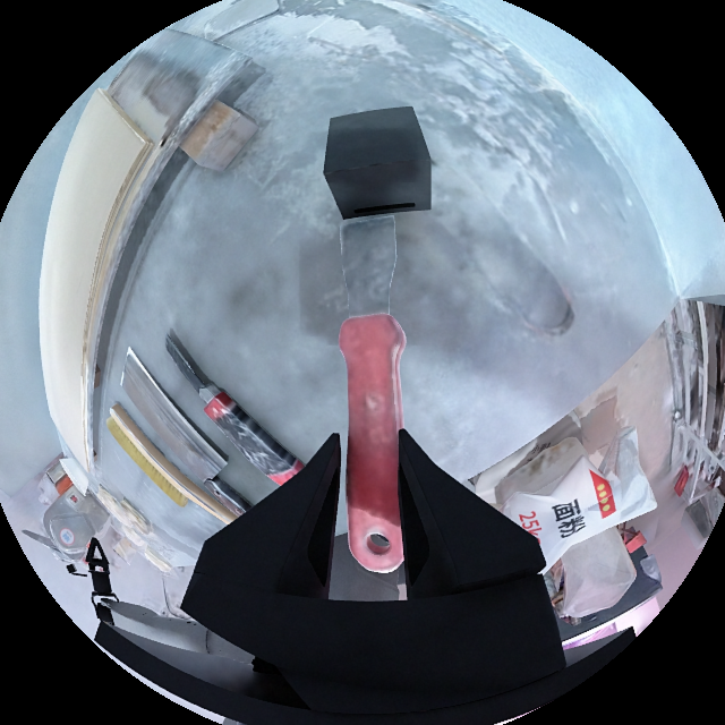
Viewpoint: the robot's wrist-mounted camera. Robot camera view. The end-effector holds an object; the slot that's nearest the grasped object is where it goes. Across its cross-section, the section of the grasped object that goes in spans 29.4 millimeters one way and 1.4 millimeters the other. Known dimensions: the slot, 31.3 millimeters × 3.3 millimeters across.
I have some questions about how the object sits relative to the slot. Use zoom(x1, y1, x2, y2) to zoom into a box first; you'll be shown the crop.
zoom(170, 130, 500, 460)
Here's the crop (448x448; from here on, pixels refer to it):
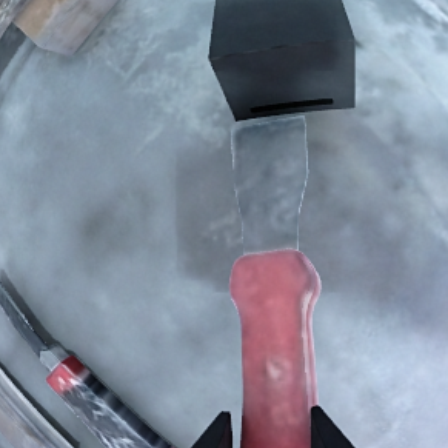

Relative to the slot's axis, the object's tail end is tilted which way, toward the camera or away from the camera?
Away

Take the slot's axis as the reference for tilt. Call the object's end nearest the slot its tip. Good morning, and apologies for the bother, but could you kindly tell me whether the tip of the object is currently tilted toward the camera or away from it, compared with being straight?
Toward

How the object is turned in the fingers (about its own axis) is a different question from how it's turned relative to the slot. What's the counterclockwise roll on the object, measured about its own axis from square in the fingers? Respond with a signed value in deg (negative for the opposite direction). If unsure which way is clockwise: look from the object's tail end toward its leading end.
17

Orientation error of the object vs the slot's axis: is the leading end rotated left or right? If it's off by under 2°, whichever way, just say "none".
none

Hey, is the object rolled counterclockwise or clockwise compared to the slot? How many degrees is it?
6° counterclockwise

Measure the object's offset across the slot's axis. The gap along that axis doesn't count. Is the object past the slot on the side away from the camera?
Yes

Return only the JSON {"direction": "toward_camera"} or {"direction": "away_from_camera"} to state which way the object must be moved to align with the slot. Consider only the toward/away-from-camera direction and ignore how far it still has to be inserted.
{"direction": "toward_camera"}

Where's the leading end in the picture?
[266, 121]

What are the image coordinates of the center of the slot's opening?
[291, 105]

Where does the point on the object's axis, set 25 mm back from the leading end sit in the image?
[269, 176]

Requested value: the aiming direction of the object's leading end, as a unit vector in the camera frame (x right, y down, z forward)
[-0.03, -0.99, 0.15]

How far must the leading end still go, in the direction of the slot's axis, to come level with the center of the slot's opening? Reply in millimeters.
3.1 mm

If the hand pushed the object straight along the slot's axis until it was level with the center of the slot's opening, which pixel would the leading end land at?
[266, 116]

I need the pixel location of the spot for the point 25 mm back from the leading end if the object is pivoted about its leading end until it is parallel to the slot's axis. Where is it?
[268, 174]
